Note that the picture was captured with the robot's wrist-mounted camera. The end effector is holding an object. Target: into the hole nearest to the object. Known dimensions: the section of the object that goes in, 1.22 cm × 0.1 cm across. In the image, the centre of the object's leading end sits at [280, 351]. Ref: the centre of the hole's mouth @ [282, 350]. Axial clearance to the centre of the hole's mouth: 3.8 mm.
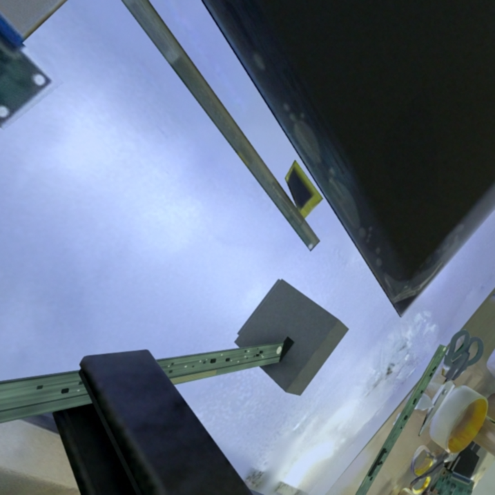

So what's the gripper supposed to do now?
Tilt the object's rear end 16.9° up in the image and 2.5° toward the camera, pivoting on its leading end. Turn it 16.0° clockwise, as seen from its rear end. Then guide it straight in.
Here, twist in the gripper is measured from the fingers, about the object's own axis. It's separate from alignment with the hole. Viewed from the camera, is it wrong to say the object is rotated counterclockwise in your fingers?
No
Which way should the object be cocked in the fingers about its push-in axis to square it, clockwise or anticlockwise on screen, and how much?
clockwise, 22.8°
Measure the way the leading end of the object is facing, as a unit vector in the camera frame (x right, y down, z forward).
[0.59, 0.13, 0.80]
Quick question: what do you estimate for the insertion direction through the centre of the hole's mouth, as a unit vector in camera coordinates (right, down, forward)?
[0.45, 0.40, 0.80]
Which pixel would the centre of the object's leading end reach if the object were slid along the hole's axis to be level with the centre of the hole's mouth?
[282, 352]
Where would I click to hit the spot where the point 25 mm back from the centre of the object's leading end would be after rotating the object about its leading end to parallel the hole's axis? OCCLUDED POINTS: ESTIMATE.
[263, 343]
